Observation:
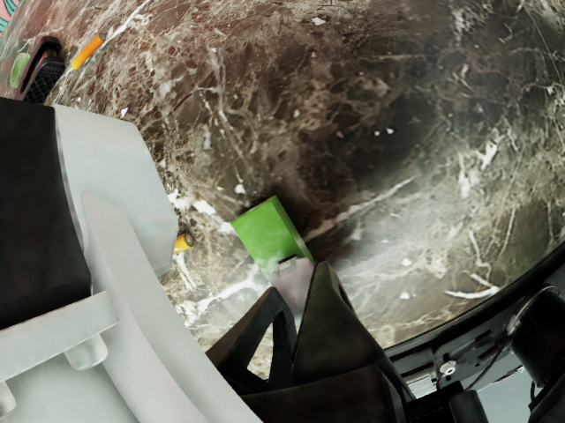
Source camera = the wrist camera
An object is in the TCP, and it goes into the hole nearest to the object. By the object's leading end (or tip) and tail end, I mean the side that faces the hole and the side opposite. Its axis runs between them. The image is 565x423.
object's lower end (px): (289, 261)
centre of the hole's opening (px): (288, 260)
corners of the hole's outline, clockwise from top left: (278, 261), (295, 253), (299, 260), (282, 267)
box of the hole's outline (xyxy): [278, 253, 299, 267]
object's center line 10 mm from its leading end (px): (286, 269)
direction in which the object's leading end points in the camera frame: [0.16, -0.23, 0.96]
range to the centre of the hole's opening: 14.1 cm
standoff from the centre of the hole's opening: 5.9 mm
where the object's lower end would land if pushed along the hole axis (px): (290, 256)
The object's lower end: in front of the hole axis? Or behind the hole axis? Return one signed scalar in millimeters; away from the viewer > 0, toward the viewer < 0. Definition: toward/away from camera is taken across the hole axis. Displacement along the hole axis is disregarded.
-3.0
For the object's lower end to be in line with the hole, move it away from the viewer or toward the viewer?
away
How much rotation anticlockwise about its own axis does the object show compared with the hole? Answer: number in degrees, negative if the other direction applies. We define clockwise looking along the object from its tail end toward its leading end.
-0.1
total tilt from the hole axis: 0.8°
